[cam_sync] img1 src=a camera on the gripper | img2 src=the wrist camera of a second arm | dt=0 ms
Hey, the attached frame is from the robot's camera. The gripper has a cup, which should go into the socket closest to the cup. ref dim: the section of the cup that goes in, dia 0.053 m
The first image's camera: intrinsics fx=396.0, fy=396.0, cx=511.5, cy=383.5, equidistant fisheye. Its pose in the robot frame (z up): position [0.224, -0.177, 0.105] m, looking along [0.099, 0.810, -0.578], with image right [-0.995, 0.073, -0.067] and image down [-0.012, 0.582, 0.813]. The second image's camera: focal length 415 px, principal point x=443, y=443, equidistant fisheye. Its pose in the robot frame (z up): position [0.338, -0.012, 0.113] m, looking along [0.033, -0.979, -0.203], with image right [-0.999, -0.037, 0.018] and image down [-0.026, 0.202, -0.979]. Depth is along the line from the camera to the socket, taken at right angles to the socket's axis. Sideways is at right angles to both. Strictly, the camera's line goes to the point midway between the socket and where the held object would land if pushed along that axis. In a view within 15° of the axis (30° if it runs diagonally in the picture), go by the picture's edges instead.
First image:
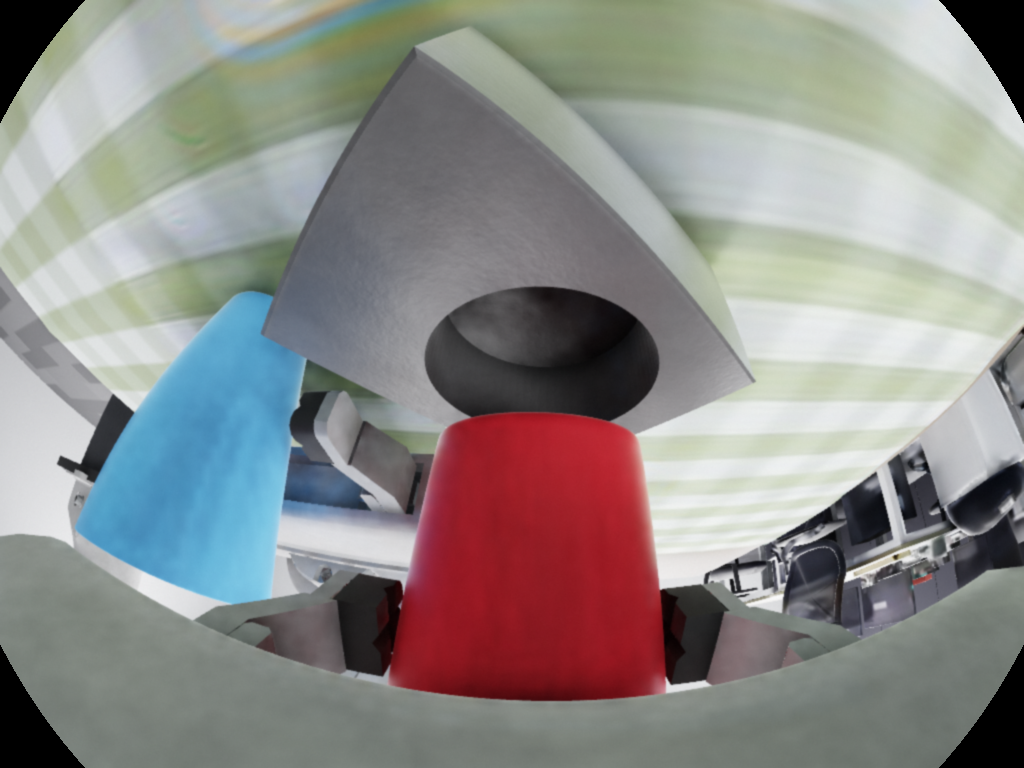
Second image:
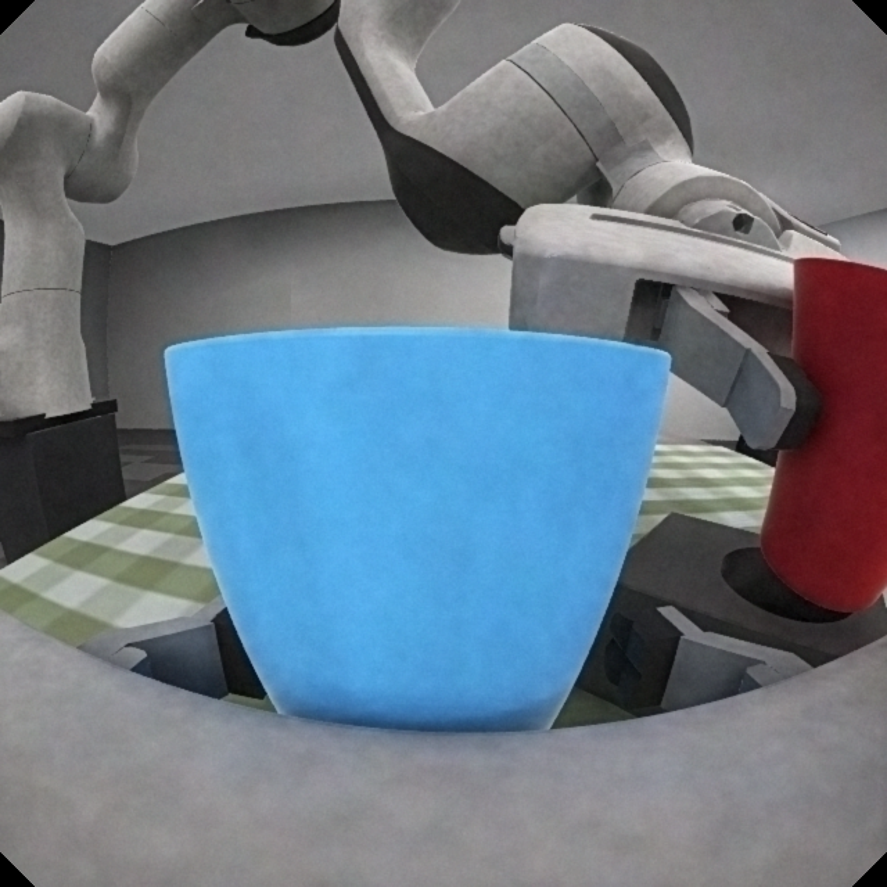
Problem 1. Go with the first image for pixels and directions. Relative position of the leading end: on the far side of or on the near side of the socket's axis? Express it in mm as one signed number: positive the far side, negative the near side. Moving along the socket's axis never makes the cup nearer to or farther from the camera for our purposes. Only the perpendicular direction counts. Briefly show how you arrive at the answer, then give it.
The first image: leading end at x=539, y=441, socket at x=541, y=376
The second image: leading end at x=819, y=562, socket at x=790, y=579
Let g be the gap along the axis, d the offset away from the first image's camera, and s the offset to the right in the first image
s ≈ 0.0 mm
In the first image it looks 15.2 mm out along the axis: 0.8 g + 0.6 d = 15.2
In the second image it looks 7.5 mm out along the axis: 0.92 g - 0.26 d + 0.3 s = 7.5
Solving: g = 11.1 mm, d = 10.5 mm
So: +10.5

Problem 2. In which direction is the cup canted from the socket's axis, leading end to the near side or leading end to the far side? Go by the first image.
Near side
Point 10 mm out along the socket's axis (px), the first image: x=540, y=414
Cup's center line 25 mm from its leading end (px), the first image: x=535, y=547
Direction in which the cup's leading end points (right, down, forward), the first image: [0.05, -0.92, 0.38]
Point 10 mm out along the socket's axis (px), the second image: x=799, y=552
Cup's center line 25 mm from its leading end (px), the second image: x=852, y=491
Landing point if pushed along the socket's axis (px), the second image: x=808, y=594
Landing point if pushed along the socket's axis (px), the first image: x=540, y=402

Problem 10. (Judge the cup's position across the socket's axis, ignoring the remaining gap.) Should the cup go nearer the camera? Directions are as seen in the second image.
No

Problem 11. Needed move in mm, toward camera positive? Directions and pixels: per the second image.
-6.7 mm

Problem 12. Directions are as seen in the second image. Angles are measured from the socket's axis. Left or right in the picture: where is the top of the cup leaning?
Right
